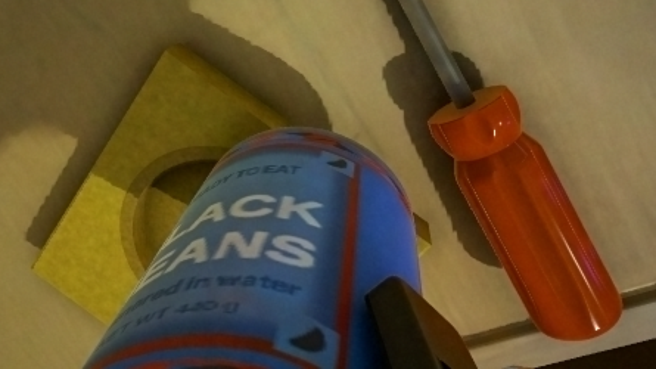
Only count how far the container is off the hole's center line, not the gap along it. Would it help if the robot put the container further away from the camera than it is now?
Yes
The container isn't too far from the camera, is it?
No, it isn't.
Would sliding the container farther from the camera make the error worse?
No
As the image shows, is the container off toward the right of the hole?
Yes
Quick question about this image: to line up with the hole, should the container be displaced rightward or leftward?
It should be displaced leftward.
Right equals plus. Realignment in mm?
-27 mm
